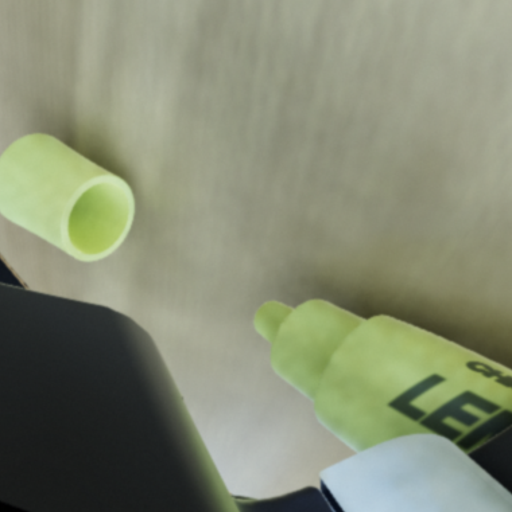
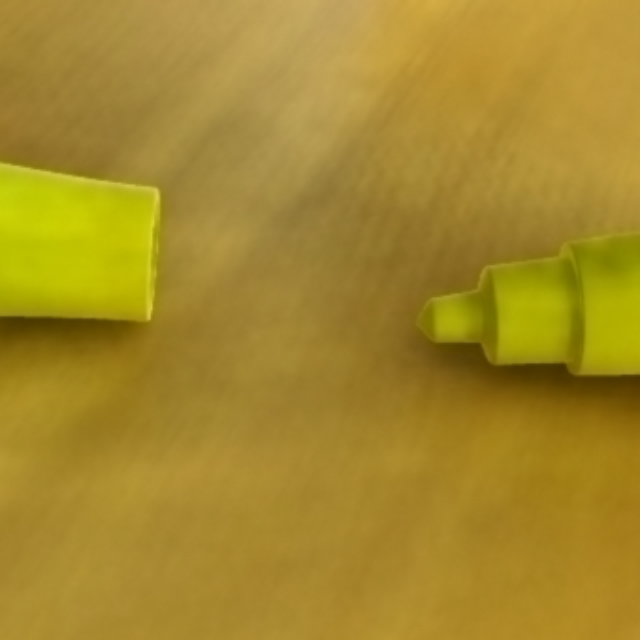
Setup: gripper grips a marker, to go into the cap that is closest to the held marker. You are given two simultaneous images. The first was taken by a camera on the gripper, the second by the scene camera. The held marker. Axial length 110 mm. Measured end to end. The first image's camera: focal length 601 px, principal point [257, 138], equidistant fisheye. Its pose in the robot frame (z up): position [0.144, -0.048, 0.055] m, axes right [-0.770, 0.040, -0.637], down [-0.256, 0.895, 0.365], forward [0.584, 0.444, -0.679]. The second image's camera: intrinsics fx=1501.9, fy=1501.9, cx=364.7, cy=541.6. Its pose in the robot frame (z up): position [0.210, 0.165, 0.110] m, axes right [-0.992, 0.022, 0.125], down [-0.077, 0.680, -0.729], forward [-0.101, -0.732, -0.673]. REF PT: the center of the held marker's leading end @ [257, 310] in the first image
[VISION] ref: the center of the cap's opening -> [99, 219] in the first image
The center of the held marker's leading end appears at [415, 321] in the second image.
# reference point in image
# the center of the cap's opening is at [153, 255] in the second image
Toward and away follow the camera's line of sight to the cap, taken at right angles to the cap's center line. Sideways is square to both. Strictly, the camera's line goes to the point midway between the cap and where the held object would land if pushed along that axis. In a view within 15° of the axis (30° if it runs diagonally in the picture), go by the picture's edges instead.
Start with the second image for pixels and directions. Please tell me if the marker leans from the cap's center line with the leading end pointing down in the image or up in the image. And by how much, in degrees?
10 degrees down

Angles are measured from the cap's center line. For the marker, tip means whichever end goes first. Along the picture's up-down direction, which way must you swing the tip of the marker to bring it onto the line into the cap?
Upward

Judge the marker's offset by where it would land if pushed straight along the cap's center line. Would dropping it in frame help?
No

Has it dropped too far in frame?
Yes

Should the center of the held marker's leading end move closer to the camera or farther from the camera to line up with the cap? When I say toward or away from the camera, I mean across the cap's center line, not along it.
farther

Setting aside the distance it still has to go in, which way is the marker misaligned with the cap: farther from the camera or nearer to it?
Nearer
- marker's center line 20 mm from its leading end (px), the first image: [363, 374]
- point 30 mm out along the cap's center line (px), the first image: [230, 291]
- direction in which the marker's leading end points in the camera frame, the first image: [-0.66, -0.23, 0.71]
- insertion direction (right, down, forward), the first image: [-0.77, -0.26, 0.58]
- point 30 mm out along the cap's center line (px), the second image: [398, 279]
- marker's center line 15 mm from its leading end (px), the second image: [536, 311]
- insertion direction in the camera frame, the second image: [-0.99, -0.08, -0.10]
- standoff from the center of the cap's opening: 32.3 mm
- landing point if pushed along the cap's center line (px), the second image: [149, 296]
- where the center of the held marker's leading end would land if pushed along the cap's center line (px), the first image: [116, 232]

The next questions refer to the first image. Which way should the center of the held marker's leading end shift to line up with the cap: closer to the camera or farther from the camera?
closer

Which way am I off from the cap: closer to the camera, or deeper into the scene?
Deeper into the scene.
